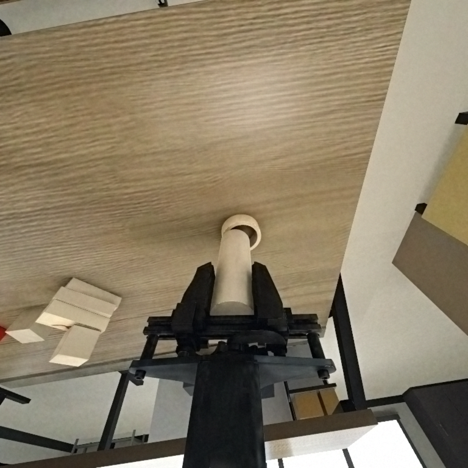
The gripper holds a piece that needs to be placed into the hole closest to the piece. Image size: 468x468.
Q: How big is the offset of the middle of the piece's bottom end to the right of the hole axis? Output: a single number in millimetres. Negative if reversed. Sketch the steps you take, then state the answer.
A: Leading end at (235, 241), hole at (241, 238)
Gap along the axis ≈ 3.0 mm
Pushed straight in, it lands at (235, 239)
Its miss has a component of 6.8 px to the left
Scale that way ≈ 0.97 px/mm
Offset = 6.8 / 0.97 = 7.0 mm
So: -7.0
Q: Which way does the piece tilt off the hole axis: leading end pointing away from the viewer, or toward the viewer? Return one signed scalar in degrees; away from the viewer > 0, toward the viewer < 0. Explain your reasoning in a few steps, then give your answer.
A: If it were straight, the piece would be seen about 39° from end-on
It's seen about 32° from end-on
Its rear end leans 39 - 32 = 7° toward the viewer, so its leading end points away from the viewer
So: 7
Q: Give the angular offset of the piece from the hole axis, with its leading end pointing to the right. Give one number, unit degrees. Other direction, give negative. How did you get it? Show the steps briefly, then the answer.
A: Leading end at (235, 241)
50 mm back along its center line: (233, 274)
If it were straight, that would be at (240, 279)
The difference has a component of 5.9 px to the left
At about 1.23 px/mm, that's 5.9 / 1.23 = 4.8 mm
Its rear end leans asin(4.8 / 50) = 6° that way, so its leading end points to the right
So: 6
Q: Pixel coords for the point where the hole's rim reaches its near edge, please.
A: (239, 225)
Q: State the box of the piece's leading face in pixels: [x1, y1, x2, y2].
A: [221, 229, 249, 253]
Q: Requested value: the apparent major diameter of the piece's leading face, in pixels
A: 28
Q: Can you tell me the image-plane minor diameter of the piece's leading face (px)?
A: 24
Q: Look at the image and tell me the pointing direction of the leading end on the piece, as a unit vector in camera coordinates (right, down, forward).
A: [0.03, -0.49, 0.87]
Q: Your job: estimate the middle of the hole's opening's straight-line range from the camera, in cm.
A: 20.4 cm
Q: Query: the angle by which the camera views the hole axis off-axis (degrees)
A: 38
